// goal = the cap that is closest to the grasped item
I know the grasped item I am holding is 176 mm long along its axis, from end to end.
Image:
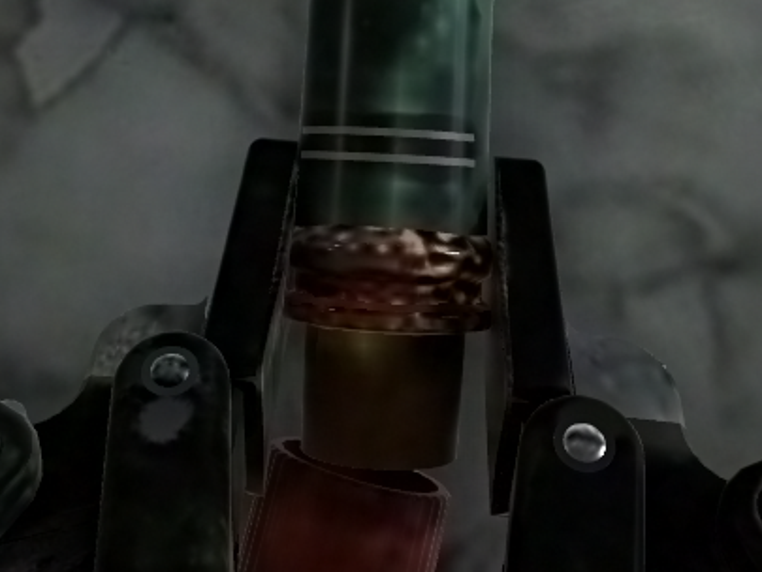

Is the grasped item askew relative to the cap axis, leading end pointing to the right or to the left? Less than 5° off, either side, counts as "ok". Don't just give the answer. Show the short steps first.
Leading end at (378, 453)
50 mm back along its center line: (399, 39)
If it were straight, that would be at (473, 53)
The difference has a component of 75.3 px to the left
At about 7.48 px/mm, that's 75.3 / 7.48 = 10.1 mm
Its back end leans asin(10.1 / 50) = 12° that way, so its leading end points to the right
So: Right
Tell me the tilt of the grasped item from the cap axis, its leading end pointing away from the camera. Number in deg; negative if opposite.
+3
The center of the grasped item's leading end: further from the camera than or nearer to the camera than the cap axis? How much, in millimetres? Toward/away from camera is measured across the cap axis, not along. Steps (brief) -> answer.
Leading end at (378, 453), cap at (359, 466)
Gap along the axis ≈ 2.7 mm
Pushed straight in, it lands at (372, 477)
Its miss has a component of 7.2 px nearer to the camera
Scale that way ≈ 1.53 px/mm
Offset = 7.2 / 1.53 = 4.7 mm
So: Nearer, 4.7 mm
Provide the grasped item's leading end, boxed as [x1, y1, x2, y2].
[299, 436, 457, 472]
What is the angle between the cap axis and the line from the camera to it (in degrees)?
81°
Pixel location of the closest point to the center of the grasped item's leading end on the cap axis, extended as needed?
(365, 442)
